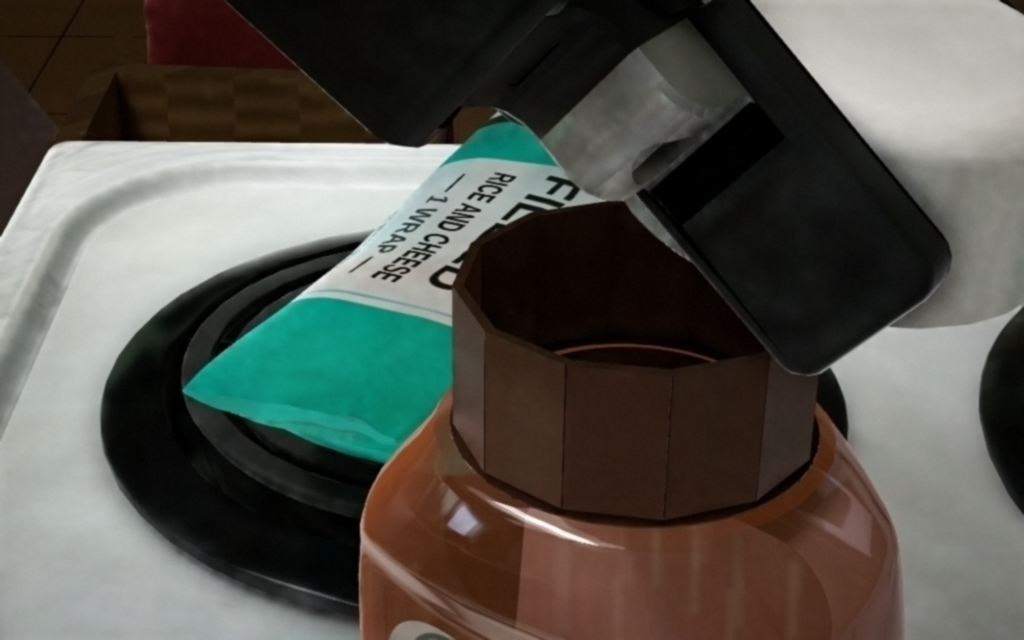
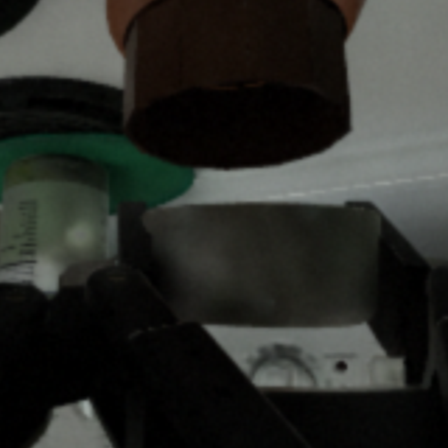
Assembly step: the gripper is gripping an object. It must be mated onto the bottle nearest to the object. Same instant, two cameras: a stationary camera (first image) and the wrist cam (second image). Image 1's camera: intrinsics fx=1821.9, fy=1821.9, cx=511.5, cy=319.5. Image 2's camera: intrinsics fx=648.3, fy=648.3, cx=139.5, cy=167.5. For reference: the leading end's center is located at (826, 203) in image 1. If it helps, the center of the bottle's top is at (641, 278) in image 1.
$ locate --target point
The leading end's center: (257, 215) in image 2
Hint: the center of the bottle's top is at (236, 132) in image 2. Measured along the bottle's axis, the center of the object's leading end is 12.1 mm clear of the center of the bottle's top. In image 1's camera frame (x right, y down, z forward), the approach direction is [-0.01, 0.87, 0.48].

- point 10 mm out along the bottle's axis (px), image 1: (645, 207)
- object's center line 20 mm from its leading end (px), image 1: (872, 56)
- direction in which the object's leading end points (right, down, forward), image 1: [-0.18, 0.82, 0.54]
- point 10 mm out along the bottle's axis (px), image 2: (237, 176)
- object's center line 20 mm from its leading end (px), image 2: (258, 302)
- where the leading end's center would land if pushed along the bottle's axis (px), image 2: (255, 167)
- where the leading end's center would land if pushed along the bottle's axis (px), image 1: (817, 291)

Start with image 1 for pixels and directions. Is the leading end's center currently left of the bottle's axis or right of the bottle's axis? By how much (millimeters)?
right, 22.1 mm

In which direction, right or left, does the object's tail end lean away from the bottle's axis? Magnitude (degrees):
right, 10.1°

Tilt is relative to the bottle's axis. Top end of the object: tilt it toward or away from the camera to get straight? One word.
away

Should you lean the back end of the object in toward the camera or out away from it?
away
